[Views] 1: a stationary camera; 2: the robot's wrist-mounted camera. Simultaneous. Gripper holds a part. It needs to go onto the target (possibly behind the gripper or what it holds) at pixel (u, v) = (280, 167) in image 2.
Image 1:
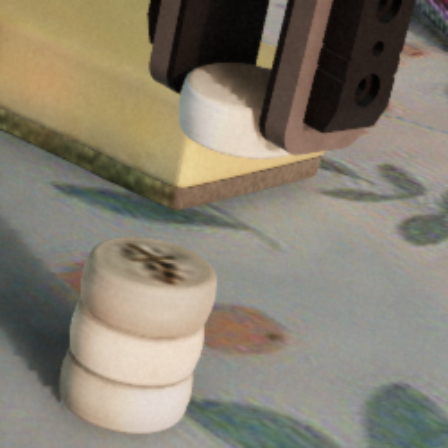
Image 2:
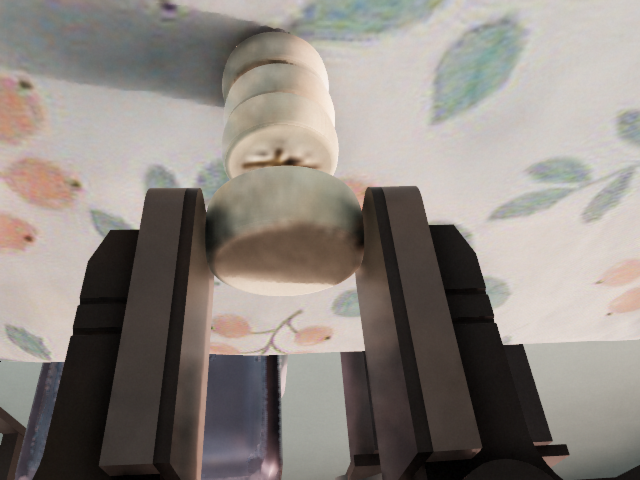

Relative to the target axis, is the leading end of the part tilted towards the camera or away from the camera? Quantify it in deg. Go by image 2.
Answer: towards, 5.4 degrees
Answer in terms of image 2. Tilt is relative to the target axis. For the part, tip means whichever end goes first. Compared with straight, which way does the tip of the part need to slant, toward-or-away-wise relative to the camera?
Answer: Away from the camera
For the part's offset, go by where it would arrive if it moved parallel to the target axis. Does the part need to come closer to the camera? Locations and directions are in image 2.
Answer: No.
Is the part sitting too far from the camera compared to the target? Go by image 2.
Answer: No
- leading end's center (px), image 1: (241, 134)
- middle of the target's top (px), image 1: (154, 261)
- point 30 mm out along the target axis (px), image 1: (187, 112)
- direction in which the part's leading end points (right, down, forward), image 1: [-0.19, 0.90, 0.40]
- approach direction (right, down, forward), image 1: [-0.25, 0.91, 0.32]
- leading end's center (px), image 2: (284, 209)
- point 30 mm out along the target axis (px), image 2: (284, 290)
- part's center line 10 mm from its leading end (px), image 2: (286, 264)
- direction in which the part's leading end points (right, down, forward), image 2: [-0.06, -0.86, 0.51]
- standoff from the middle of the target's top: 24.3 mm
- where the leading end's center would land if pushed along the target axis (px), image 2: (280, 108)
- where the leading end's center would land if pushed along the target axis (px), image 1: (214, 250)
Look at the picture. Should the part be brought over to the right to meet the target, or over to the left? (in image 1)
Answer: left
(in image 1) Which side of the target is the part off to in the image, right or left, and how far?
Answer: Right, 10.6 mm
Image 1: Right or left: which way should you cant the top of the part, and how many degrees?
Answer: Right, 3.5 degrees
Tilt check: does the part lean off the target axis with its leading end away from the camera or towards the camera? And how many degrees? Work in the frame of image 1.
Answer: away, 4.1 degrees
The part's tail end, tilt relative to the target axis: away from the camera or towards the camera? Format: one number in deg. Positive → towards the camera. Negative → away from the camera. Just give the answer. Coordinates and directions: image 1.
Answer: 4.1
